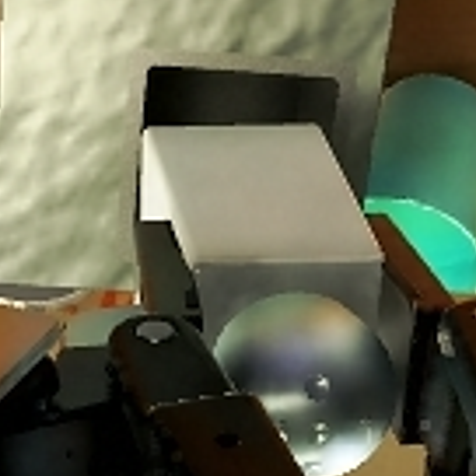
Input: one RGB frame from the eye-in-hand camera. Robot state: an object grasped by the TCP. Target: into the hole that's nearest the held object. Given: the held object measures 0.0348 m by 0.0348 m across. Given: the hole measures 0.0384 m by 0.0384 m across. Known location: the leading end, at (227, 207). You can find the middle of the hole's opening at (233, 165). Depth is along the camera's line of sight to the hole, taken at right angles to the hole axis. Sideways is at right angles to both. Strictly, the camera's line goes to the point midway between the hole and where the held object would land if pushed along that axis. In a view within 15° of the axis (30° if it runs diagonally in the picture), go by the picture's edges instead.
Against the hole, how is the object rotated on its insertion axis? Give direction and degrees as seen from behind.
Anticlockwise 5°
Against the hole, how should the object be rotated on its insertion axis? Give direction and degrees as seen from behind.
Clockwise 5°
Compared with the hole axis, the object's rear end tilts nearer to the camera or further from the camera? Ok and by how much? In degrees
4 degrees further
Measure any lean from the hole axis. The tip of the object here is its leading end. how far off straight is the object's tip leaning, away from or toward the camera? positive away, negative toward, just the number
-4°
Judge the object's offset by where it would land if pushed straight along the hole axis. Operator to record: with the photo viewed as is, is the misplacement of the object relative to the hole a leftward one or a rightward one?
Leftward
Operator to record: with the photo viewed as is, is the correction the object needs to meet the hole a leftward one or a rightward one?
Rightward
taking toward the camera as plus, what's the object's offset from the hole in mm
-5.9 mm
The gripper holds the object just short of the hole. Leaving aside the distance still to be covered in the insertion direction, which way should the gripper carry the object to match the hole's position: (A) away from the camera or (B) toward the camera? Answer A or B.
B
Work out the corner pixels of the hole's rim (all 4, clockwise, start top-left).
(147, 64), (340, 78), (314, 259), (131, 248)
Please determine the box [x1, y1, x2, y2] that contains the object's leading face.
[140, 122, 320, 287]
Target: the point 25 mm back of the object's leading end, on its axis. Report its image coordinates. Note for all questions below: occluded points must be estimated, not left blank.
(249, 260)
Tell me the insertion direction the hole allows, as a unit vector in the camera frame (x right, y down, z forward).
[-0.02, -0.31, 0.95]
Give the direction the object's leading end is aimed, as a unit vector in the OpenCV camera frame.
[-0.04, -0.38, 0.92]
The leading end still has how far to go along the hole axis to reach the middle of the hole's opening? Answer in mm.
5.7 mm
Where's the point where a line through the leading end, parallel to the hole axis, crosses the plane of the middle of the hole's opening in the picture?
(224, 199)
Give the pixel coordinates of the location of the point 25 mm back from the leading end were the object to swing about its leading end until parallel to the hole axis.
(245, 250)
